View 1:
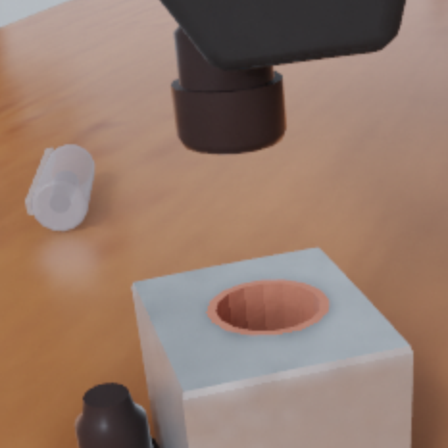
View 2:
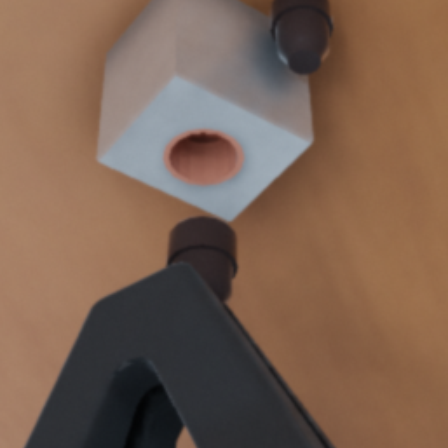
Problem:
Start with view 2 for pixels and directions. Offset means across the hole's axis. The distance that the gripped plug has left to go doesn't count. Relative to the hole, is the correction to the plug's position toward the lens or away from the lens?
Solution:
Away from the lens
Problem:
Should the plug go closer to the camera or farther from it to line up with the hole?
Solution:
Farther
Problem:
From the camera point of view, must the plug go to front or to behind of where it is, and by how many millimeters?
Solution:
To behind, 2.6 mm
